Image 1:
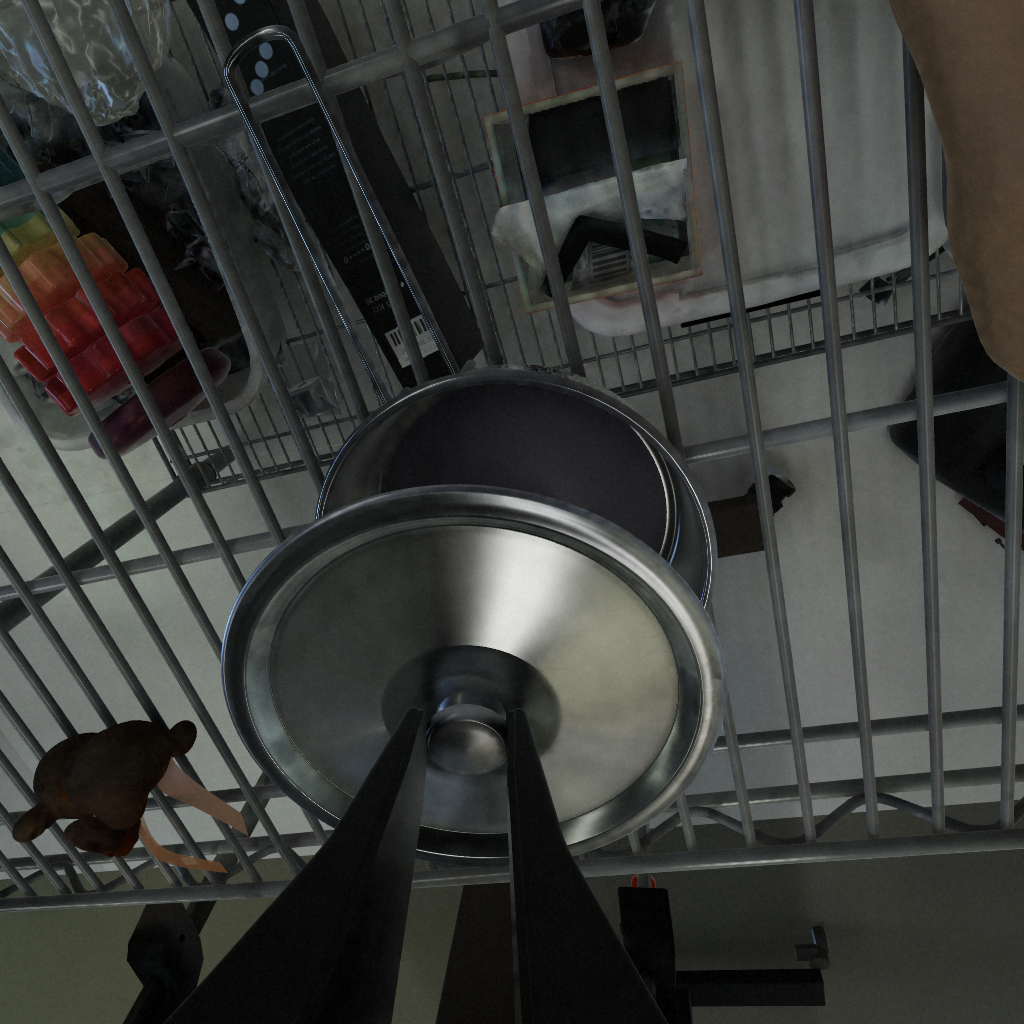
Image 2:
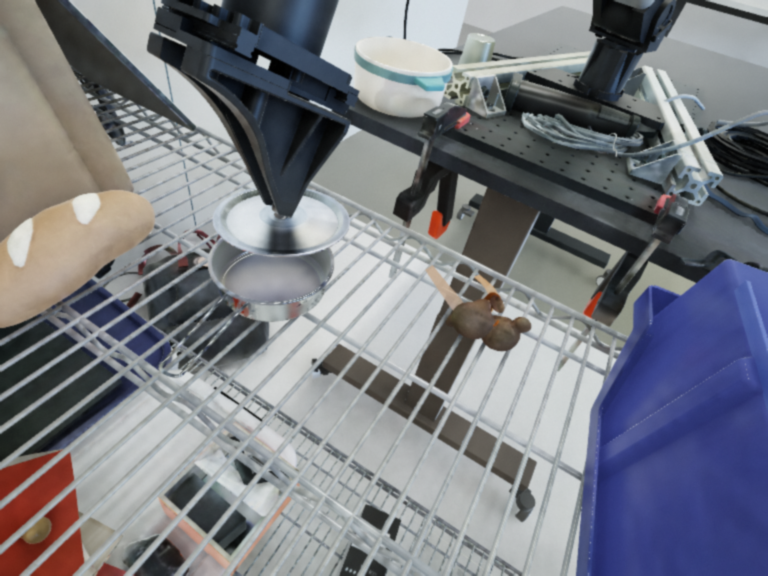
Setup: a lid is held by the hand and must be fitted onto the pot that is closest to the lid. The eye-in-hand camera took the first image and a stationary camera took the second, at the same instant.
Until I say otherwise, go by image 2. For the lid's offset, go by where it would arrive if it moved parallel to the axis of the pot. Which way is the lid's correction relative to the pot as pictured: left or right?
Left
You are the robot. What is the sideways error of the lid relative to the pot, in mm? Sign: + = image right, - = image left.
+8 mm
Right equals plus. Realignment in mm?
-8 mm
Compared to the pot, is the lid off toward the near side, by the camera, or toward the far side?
Toward the far side, 3 mm.
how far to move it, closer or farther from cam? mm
closer, 3 mm
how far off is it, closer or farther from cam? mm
farther, 3 mm
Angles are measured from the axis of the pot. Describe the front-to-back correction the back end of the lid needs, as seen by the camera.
Leaning toward the camera
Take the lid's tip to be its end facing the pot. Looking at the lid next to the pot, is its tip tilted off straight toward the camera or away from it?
Its tip is tilted off toward the camera.
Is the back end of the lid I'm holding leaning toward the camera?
No.
